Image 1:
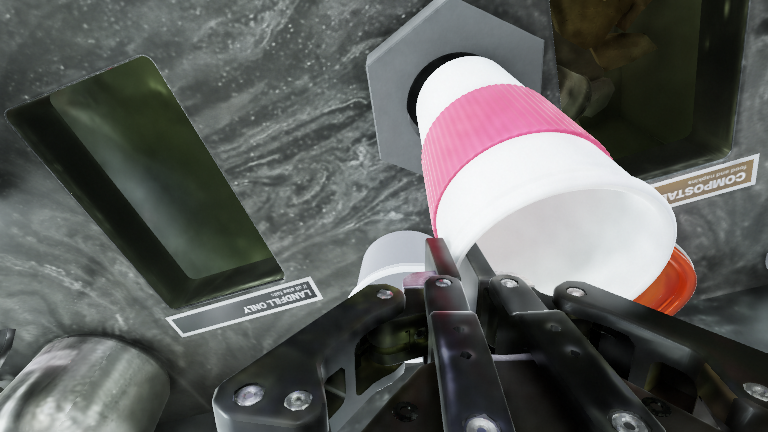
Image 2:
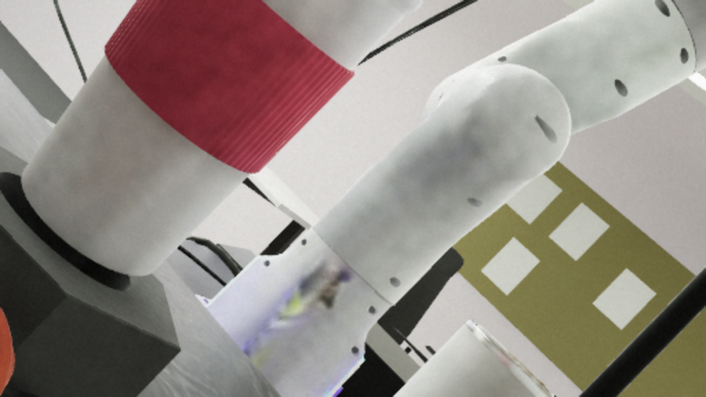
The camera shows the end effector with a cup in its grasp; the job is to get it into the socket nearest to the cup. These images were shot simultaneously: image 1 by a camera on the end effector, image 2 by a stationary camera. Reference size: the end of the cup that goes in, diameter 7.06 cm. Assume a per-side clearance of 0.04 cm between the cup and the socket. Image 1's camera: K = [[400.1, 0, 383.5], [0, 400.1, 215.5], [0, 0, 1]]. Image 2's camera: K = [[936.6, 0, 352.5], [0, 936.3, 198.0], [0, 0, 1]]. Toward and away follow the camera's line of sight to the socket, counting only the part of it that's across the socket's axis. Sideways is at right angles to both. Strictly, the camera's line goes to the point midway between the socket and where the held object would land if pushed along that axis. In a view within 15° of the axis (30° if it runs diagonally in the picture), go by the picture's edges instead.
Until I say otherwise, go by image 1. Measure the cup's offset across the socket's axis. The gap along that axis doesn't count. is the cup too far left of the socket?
no
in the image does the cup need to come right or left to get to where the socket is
left
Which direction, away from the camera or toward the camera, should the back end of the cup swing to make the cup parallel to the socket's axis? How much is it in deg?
toward, 8.9 degrees
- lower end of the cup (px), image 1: (463, 104)
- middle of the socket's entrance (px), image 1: (456, 104)
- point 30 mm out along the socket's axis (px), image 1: (463, 117)
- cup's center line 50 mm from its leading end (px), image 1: (482, 138)
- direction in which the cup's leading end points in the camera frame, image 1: [-0.08, -0.63, 0.77]
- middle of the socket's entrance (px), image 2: (66, 231)
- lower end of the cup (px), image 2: (88, 222)
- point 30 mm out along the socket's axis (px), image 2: (115, 179)
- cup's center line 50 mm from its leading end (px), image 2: (163, 133)
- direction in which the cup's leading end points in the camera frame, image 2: [-0.66, 0.74, 0.16]
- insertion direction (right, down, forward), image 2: [-0.70, 0.72, 0.01]
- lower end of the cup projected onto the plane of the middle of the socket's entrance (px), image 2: (73, 238)
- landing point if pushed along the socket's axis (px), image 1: (461, 100)
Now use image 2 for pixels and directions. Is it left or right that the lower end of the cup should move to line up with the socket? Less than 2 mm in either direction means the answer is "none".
left
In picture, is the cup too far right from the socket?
Yes
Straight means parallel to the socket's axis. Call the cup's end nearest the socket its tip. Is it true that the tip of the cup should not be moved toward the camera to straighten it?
No
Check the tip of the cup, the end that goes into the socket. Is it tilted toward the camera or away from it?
Away from it
